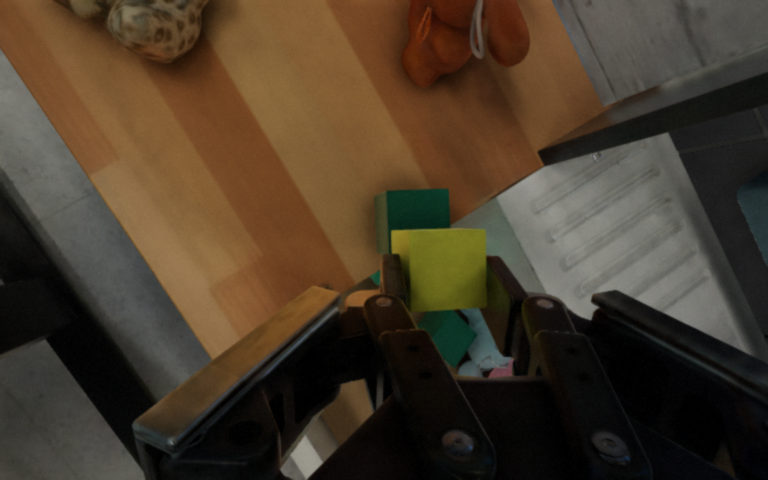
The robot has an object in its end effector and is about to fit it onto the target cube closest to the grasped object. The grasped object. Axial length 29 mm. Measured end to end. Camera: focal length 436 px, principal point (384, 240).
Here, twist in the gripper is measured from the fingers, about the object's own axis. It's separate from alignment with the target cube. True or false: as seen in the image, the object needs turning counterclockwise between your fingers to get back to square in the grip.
False
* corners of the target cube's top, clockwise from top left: (385, 190), (449, 187), (452, 253), (389, 257)
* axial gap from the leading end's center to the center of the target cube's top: 8.3 mm
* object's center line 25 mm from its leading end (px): (444, 269)
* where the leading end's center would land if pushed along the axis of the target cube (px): (419, 261)

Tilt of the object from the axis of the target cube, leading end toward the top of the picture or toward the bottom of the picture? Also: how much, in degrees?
up, 1°
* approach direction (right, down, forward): [-0.21, -0.02, 0.98]

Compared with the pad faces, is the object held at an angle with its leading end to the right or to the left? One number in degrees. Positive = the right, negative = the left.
-9
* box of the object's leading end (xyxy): [390, 228, 458, 298]

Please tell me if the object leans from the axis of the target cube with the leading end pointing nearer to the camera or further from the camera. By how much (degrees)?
further, 1°
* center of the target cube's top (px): (419, 222)
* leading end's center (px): (425, 263)
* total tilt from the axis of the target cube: 1°
